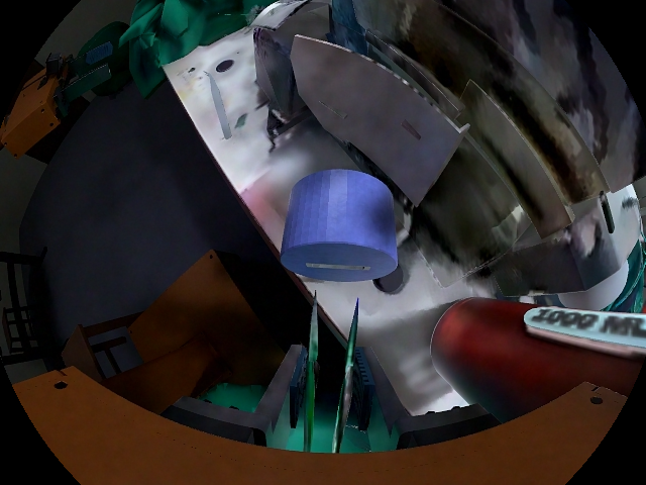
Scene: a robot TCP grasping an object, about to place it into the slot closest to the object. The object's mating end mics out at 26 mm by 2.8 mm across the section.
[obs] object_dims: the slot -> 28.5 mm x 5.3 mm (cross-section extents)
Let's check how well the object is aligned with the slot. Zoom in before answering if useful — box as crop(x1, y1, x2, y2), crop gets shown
crop(250, 220, 480, 450)
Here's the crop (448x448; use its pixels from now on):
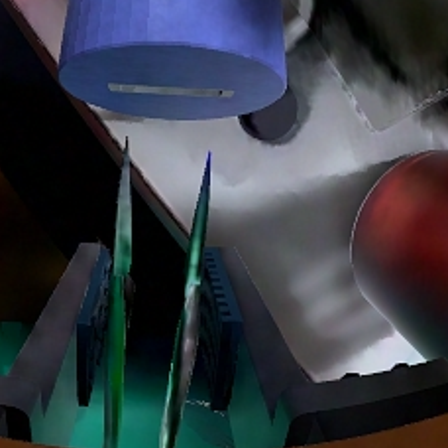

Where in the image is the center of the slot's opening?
x=171, y=91

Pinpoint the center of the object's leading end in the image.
x=169, y=141

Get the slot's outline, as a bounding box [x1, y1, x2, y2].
[119, 84, 223, 96]

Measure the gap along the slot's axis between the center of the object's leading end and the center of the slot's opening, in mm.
13

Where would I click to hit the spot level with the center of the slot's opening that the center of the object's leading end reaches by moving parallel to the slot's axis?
x=171, y=99

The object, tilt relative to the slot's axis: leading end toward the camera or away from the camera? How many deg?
1° toward

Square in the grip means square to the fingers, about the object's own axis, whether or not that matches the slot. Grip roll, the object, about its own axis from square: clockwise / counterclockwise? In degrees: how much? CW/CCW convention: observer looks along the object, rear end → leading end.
11° clockwise

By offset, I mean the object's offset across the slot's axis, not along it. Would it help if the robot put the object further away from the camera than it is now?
No

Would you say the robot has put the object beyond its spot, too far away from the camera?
Yes

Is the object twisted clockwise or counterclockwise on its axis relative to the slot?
clockwise

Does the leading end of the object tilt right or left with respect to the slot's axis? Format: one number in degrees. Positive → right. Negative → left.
1
